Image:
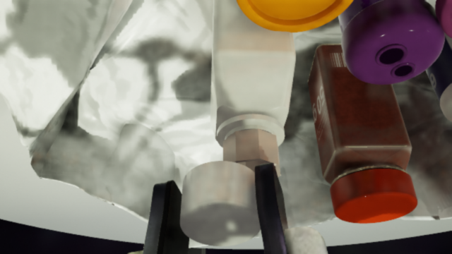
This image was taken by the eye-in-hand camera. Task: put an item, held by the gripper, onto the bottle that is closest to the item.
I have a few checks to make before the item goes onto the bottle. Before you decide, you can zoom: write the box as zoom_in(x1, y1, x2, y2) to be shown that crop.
zoom_in(90, 24, 320, 254)
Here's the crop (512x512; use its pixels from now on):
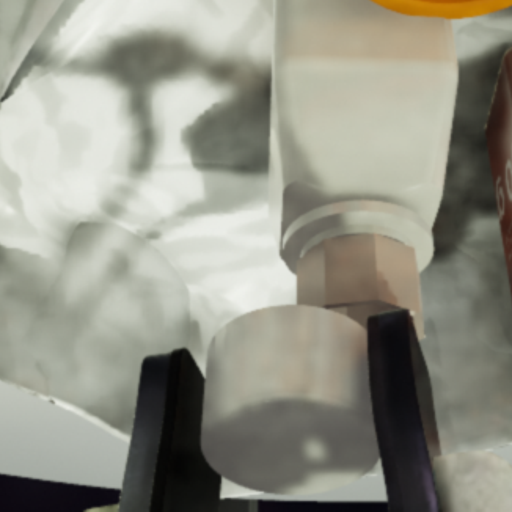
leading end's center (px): x=292, y=361
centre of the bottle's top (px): x=361, y=332
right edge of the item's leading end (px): x=378, y=359
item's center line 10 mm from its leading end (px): x=292, y=409
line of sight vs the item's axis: 53 degrees
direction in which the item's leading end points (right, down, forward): [0.00, -0.69, 0.72]
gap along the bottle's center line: 9.4 mm
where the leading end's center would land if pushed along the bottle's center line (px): x=293, y=314
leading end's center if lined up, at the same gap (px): x=363, y=378
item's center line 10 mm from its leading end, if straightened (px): x=292, y=415

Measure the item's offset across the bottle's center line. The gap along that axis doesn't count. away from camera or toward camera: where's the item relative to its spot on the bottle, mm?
toward camera, 8.0 mm

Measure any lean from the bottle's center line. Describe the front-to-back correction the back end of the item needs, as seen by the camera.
Leaning away from the camera

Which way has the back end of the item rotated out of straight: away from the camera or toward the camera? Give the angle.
Toward the camera, 12°
